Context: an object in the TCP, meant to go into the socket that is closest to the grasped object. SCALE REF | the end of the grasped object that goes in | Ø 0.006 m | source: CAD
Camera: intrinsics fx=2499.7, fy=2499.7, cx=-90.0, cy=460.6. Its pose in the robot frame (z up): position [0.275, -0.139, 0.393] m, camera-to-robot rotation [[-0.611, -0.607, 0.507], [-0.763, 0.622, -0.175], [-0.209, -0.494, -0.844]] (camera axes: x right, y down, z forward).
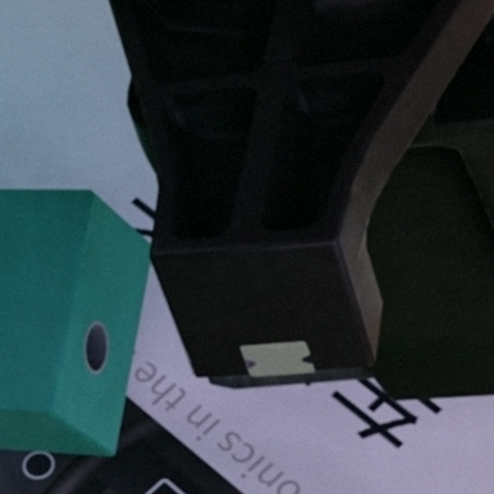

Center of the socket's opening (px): (96, 347)
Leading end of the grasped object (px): (210, 371)
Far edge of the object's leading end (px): (215, 371)
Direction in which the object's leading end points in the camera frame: [-0.92, 0.07, 0.40]
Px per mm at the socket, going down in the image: 6.5
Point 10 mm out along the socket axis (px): (155, 350)
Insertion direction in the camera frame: [-0.86, -0.06, 0.51]
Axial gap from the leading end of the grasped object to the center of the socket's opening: 19 mm
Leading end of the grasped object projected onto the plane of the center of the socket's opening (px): (96, 366)

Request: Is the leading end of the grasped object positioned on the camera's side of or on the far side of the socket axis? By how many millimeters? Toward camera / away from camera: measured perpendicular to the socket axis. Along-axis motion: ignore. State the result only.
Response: 0 mm

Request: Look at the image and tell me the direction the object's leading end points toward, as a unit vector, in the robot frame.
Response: [0.72, 0.67, -0.18]

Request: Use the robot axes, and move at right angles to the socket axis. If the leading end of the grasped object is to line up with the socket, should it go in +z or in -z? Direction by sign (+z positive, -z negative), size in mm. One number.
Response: 2

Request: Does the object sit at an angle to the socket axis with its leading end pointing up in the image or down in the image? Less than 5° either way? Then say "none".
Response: Down

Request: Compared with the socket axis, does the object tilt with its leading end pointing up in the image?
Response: No

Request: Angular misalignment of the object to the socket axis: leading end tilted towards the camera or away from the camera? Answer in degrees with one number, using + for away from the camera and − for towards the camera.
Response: -7

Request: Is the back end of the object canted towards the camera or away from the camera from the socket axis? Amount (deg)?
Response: Away, 7°

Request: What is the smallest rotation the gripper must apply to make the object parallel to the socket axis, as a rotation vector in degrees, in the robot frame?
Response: [-3, 1, -10]
